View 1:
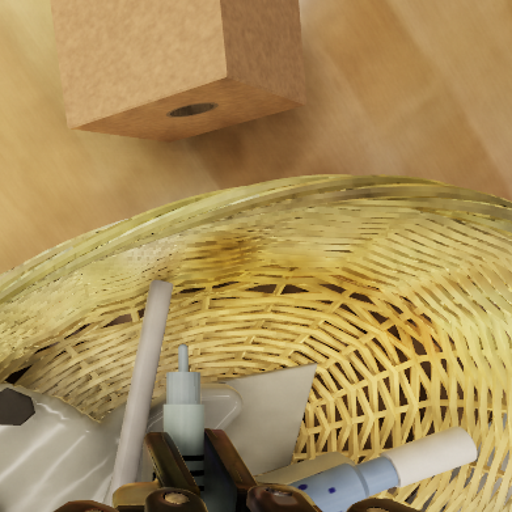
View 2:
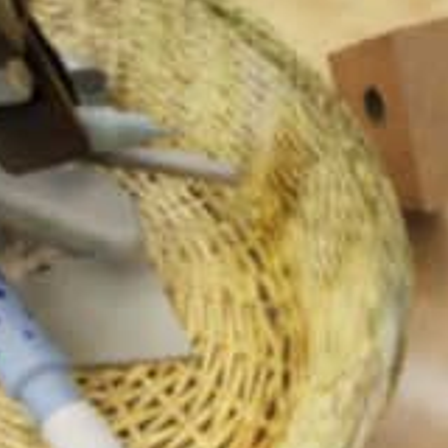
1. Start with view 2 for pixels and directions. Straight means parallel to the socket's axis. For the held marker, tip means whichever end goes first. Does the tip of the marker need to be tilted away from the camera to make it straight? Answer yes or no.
no
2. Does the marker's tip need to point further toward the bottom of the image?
No
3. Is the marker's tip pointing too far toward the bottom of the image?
Yes
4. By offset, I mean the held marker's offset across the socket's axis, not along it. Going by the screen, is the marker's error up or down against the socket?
The error is up on the screen.
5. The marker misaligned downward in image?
No
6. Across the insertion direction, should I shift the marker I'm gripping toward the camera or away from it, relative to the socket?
I should shift it toward the camera.
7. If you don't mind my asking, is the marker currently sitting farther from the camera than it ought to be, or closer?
farther
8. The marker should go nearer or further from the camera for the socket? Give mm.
Nearer, 6.2 mm.
